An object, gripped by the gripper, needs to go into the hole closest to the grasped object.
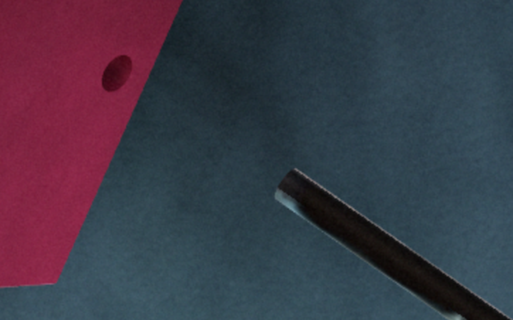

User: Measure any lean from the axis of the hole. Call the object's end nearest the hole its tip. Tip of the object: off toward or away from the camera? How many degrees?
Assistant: Toward, 11°

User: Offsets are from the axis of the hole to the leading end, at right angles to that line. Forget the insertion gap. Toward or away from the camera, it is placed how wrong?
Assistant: Too much toward the camera

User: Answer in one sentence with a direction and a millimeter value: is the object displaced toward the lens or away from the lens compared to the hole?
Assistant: It is displaced 3.3 mm toward the lens.
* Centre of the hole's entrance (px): (117, 73)
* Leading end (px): (285, 183)
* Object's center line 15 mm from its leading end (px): (396, 260)
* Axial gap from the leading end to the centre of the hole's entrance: 27.6 mm
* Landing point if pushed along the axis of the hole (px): (106, 58)
